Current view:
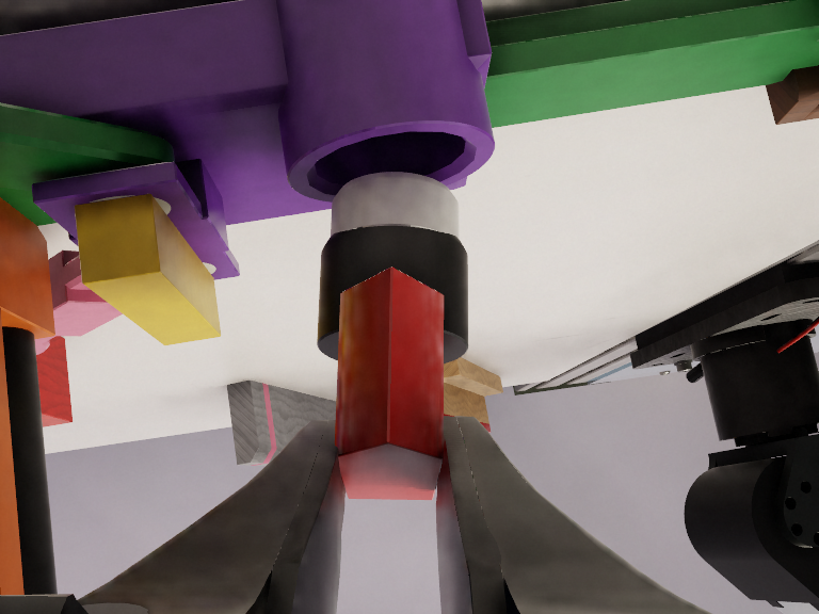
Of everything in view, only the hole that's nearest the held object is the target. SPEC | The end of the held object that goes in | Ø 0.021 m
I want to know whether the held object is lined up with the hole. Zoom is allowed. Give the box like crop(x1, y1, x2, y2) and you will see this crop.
crop(90, 0, 580, 490)
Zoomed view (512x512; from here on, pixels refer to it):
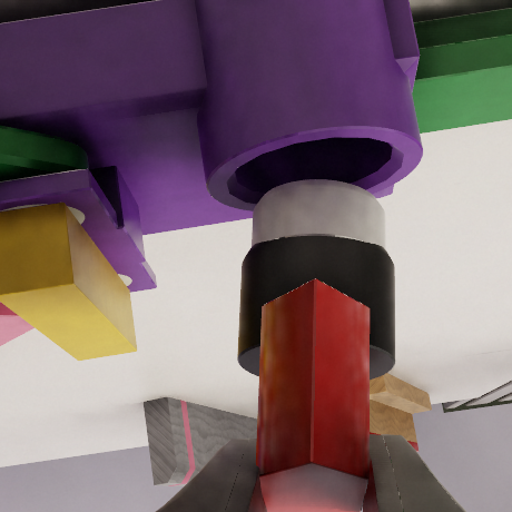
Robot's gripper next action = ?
Swing the held object's tail end 10° right and 8° away from the camera, pivoting on its leading end. Move the held object 4.4 mm toward the camera. Then push it straight in.
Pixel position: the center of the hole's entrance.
(315, 174)
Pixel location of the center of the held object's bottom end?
(319, 205)
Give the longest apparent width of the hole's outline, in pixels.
171 px
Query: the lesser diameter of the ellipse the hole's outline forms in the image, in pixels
60 px
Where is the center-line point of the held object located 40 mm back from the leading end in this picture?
(314, 453)
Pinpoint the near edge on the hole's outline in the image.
(310, 142)
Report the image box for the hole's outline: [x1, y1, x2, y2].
[231, 139, 400, 204]
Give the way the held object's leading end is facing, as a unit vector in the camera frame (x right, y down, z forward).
[0.01, -0.94, 0.33]
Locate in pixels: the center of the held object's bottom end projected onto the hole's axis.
(319, 196)
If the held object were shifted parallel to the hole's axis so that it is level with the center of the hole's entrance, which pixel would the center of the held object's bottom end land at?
(315, 184)
